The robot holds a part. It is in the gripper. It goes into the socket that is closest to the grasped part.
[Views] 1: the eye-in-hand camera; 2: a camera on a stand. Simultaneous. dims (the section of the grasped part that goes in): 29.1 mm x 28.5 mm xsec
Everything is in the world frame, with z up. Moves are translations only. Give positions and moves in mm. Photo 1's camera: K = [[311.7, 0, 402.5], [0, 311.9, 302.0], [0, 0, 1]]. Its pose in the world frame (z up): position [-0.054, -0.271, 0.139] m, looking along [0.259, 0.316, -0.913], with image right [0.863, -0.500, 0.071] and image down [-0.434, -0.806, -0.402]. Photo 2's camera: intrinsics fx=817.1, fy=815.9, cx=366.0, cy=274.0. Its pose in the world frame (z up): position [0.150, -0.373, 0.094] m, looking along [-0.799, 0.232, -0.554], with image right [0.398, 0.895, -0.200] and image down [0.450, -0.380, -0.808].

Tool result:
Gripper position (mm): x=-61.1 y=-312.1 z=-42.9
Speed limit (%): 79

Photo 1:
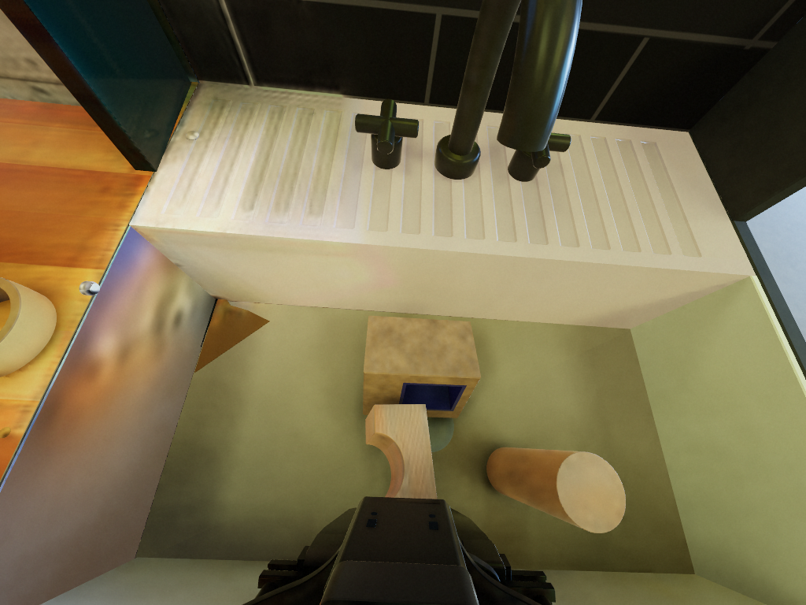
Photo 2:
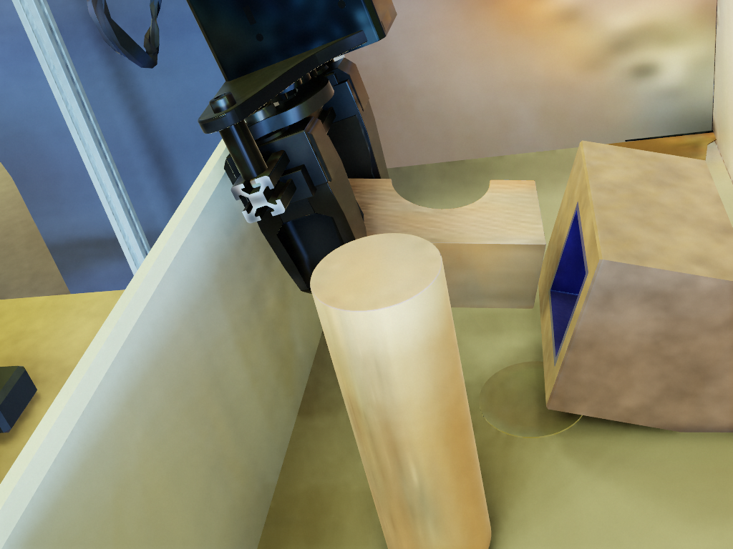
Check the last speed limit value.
79%

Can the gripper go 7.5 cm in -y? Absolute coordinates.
x=-61.1 y=-387.1 z=-42.9
